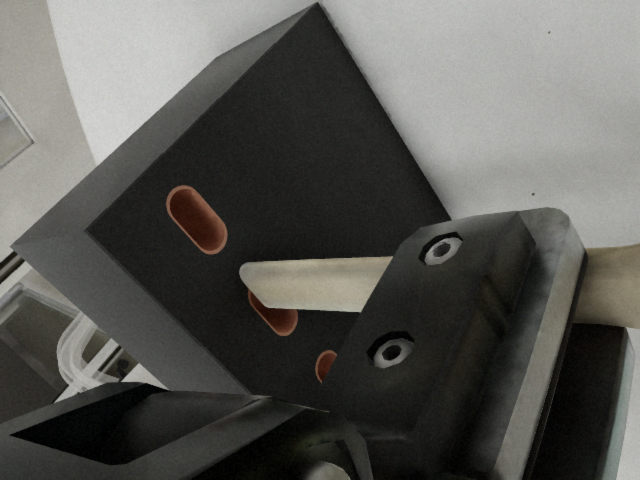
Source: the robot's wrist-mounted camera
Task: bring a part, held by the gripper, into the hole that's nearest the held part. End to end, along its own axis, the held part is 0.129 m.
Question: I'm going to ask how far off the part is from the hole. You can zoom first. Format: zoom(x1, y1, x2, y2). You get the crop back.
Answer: zoom(160, 110, 420, 370)
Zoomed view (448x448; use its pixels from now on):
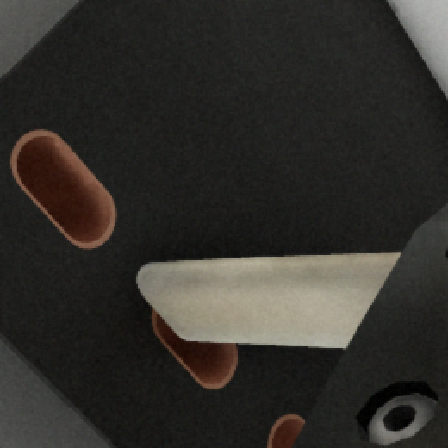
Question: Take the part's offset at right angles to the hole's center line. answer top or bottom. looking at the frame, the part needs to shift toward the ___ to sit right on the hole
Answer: bottom
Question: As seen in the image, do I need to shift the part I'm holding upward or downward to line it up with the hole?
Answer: downward
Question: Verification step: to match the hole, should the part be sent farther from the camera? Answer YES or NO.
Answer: YES
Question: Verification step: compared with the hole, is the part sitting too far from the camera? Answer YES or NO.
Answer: NO
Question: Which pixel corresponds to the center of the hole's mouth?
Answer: [196, 337]
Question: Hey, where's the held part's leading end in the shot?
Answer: [166, 301]
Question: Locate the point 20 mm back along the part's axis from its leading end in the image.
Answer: [267, 303]
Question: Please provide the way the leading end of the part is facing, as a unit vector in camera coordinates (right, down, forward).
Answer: [-0.67, 0.05, 0.74]
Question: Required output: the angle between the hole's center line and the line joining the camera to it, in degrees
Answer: 38
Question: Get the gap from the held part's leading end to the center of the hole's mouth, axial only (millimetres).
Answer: 0.2
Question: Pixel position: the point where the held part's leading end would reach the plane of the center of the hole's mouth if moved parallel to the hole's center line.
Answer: [165, 301]
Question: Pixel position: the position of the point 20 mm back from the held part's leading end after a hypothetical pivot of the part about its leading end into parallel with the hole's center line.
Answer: [268, 300]
